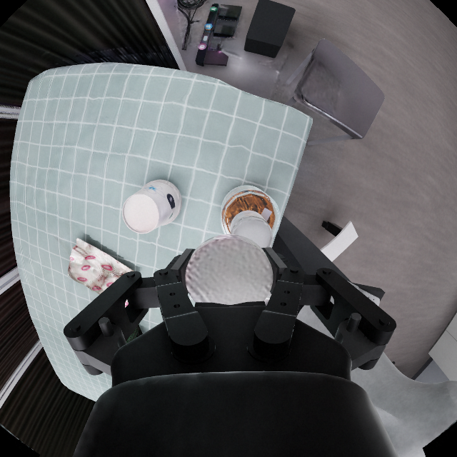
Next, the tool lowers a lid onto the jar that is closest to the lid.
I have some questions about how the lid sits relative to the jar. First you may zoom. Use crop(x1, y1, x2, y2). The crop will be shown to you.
crop(130, 140, 330, 340)
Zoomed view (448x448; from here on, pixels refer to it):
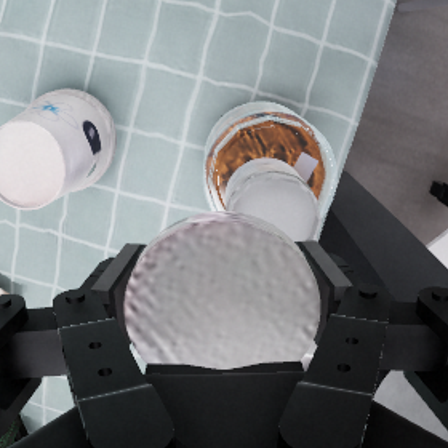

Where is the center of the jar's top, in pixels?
(274, 222)

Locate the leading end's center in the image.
(221, 300)

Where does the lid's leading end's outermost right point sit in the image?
(312, 280)

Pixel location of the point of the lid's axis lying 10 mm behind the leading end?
(222, 316)

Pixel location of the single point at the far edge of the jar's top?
(282, 264)

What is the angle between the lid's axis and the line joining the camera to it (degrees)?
25°

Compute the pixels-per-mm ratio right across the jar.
2.0

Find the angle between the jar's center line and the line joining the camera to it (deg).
22°

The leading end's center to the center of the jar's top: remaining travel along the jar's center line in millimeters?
101.1 mm

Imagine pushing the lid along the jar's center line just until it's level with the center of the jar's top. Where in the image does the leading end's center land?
(217, 196)

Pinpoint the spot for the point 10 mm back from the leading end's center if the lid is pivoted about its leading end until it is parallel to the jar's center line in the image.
(222, 318)

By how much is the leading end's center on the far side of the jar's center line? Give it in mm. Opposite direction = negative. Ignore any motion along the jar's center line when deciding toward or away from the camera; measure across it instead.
-20.1

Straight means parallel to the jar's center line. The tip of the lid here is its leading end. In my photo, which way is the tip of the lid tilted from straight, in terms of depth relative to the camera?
Away from the camera

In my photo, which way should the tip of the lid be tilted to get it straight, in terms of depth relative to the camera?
Toward the camera

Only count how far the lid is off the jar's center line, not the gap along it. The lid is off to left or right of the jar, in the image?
Left

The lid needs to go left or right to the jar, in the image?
Right
